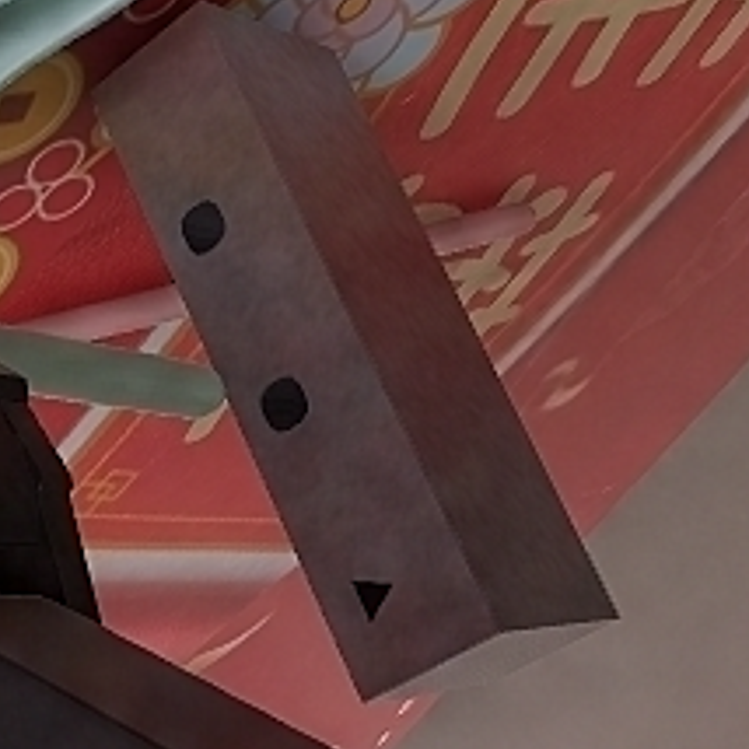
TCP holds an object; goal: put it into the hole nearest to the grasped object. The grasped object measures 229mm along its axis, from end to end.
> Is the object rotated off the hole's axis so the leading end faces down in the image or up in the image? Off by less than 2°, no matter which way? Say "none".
down
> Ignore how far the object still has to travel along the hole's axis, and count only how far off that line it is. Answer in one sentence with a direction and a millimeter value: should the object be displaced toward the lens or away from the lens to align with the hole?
It should be displaced 2.8 mm away from the lens.
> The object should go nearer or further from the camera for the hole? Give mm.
Further, 2.8 mm.
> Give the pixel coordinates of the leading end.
[209, 393]
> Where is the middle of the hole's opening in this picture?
[284, 404]
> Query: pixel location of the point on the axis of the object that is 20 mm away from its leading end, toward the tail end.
[111, 376]
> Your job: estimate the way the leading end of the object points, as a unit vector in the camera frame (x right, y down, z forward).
[0.61, 0.09, 0.79]
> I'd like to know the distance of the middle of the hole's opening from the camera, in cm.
24.0 cm
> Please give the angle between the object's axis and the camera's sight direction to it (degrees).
33
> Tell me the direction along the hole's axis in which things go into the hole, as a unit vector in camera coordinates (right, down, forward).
[0.63, 0.04, 0.78]
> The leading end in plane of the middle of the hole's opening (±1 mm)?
no
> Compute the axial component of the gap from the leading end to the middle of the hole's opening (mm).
21.1
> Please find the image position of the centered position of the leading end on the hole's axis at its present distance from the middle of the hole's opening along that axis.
[190, 397]
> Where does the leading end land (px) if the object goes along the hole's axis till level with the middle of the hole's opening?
[303, 401]
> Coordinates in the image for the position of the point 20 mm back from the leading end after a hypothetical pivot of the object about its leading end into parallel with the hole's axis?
[107, 385]
